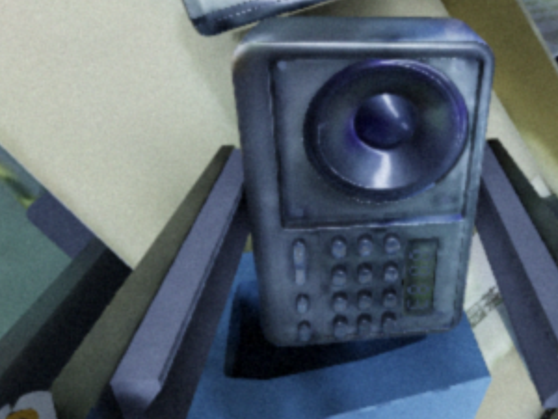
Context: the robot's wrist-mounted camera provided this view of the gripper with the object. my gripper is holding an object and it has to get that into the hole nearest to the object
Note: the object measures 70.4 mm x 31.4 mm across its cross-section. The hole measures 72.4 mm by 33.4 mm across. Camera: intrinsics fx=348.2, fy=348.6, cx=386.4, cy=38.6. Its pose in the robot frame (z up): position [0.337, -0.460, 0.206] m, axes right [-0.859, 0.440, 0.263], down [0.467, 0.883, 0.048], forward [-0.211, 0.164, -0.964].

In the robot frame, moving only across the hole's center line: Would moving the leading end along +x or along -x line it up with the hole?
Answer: +x
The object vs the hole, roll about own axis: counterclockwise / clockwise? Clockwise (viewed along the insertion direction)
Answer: clockwise
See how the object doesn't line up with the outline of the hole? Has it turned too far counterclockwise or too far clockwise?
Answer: clockwise
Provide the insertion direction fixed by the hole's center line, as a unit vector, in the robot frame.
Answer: [0.48, 0.81, -0.34]
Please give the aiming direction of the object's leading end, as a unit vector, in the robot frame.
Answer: [0.40, 0.88, -0.25]
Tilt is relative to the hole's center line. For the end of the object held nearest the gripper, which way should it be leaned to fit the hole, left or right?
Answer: right
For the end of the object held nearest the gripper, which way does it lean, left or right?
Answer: left
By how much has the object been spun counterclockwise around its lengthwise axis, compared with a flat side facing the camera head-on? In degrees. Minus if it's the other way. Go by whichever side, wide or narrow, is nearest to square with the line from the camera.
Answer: 2
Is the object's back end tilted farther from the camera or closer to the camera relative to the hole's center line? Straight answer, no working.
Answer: farther
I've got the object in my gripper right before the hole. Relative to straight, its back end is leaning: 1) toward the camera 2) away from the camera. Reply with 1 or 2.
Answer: 2
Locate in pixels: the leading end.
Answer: (363, 303)
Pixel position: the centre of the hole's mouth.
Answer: (330, 312)
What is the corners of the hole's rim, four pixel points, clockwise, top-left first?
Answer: (235, 282), (406, 259), (431, 345), (219, 390)
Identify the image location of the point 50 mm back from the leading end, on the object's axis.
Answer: (364, 196)
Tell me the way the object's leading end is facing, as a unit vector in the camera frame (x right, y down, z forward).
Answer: [-0.03, 0.95, 0.30]
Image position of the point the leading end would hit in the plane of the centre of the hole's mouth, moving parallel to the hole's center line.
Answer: (361, 312)
